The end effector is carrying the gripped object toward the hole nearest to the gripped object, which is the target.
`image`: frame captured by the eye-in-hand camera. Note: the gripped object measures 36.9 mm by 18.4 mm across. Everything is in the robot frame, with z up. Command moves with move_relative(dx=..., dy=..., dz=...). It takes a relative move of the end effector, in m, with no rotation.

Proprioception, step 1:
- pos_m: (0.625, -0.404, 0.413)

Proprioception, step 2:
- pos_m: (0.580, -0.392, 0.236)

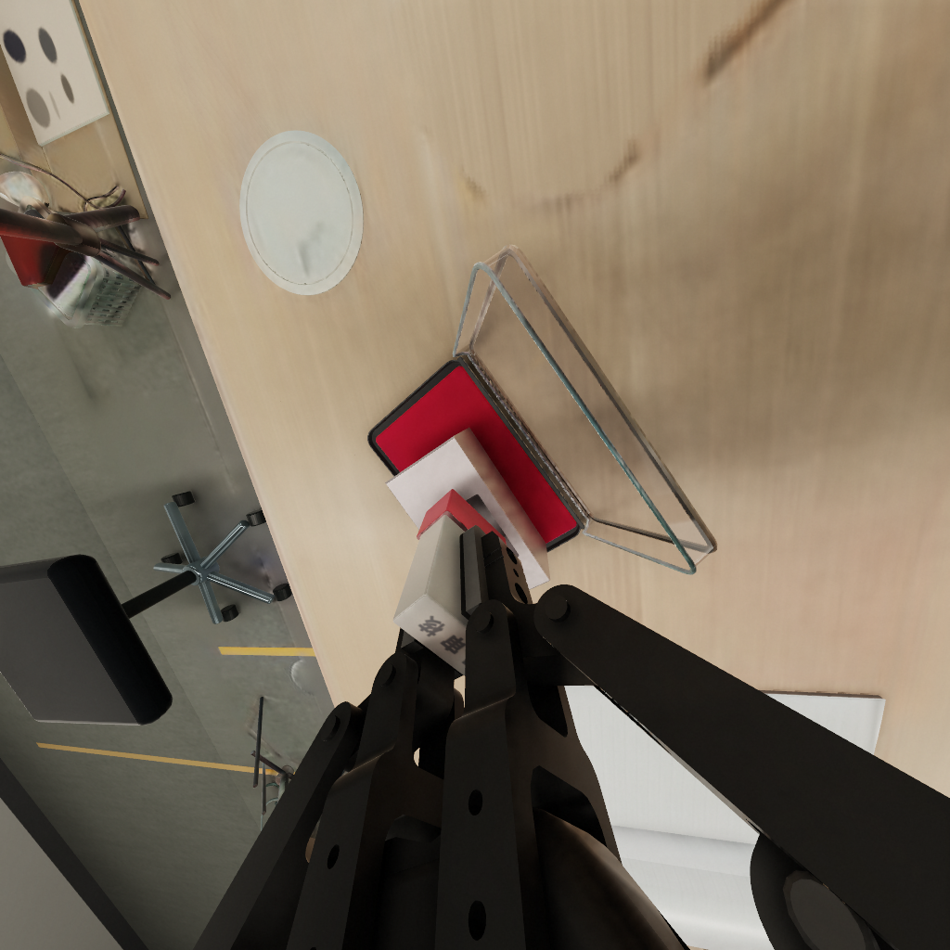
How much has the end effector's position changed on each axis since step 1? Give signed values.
(-0.045, 0.012, -0.177)
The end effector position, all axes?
(0.580, -0.392, 0.236)
